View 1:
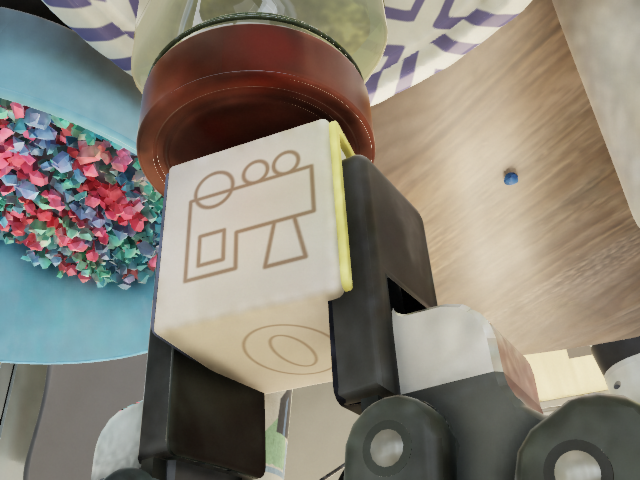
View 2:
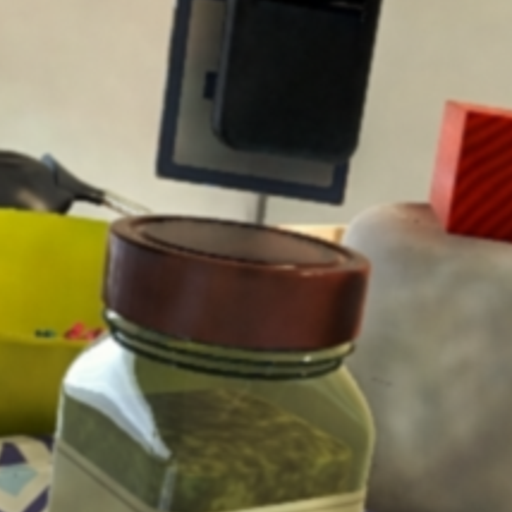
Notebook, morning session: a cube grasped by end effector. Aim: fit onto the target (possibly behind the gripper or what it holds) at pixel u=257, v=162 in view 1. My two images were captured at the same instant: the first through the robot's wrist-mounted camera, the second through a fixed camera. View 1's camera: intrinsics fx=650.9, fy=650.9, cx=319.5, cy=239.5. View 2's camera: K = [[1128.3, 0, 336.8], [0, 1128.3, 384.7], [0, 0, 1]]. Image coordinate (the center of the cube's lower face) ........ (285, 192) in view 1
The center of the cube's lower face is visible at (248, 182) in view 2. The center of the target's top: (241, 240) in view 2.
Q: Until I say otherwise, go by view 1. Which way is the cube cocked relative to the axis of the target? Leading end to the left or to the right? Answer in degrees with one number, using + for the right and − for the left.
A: -1
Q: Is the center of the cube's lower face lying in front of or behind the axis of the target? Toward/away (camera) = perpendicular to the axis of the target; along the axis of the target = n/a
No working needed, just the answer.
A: In front
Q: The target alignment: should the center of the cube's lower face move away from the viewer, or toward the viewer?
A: Away
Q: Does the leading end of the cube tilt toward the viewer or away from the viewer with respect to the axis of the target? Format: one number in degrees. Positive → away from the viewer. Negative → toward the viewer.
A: 0
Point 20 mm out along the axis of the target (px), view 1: (256, 253)
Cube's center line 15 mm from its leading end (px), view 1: (287, 266)
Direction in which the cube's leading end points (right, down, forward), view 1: [-0.05, -0.84, 0.55]
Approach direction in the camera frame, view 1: [-0.04, -0.83, 0.55]
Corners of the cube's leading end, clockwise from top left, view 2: (162, 160), (328, 185), (345, 208), (152, 178)
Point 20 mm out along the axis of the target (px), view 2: (258, 117)
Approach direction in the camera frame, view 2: [-0.15, 0.95, 0.28]
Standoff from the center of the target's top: 8.9 mm
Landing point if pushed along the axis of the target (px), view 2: (241, 234)
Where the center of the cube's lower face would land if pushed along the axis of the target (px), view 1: (285, 154)
